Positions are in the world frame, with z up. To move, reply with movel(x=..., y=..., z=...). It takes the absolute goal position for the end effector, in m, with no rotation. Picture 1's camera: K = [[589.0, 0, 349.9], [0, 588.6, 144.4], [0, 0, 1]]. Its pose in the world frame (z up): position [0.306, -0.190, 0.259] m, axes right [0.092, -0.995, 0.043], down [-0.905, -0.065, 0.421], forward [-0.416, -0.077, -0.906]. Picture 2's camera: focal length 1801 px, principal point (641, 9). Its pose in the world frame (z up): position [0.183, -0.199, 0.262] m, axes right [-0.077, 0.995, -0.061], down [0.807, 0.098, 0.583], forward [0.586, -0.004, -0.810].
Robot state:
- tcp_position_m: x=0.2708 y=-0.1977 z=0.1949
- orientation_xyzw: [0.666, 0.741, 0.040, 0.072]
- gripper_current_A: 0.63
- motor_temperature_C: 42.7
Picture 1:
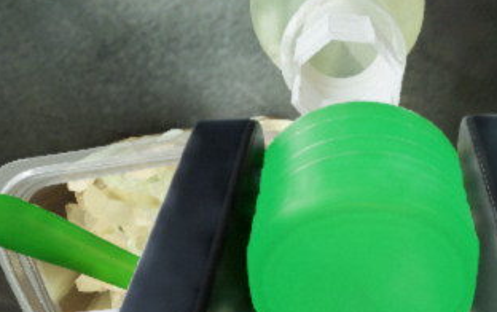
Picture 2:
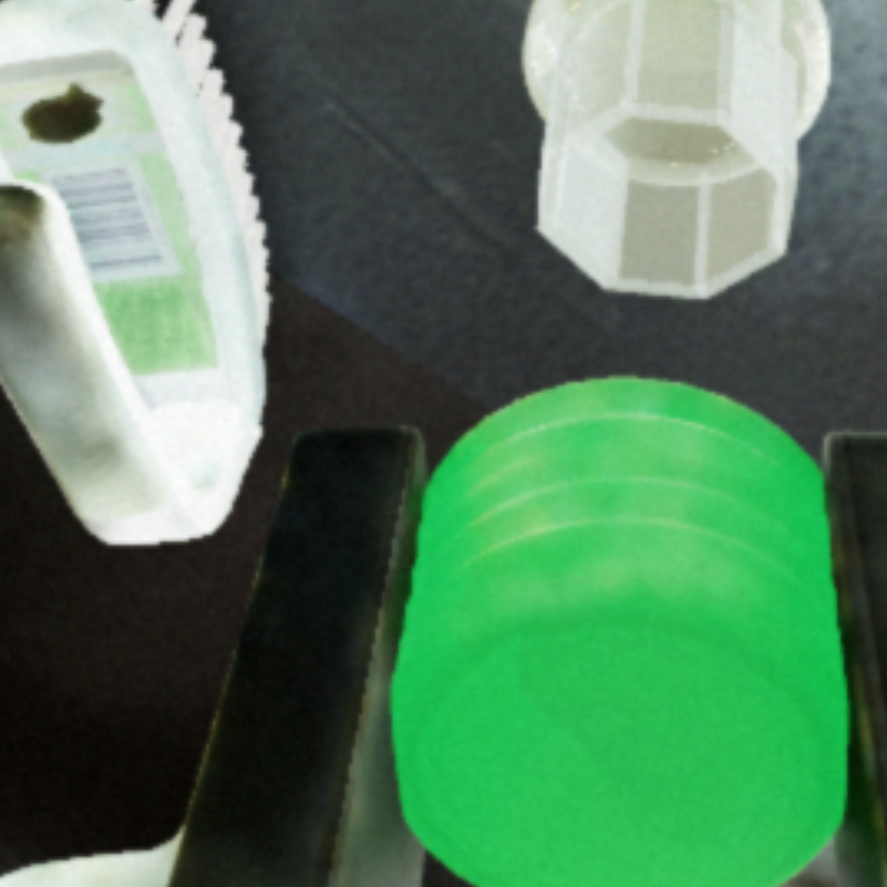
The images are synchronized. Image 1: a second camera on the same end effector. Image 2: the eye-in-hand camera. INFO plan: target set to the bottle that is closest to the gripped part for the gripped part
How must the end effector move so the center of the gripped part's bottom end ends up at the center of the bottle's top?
movel(x=0.2724, y=-0.1971, z=0.1637)

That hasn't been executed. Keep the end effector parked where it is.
movel(x=0.2708, y=-0.1977, z=0.1949)

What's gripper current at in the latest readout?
0.63 A
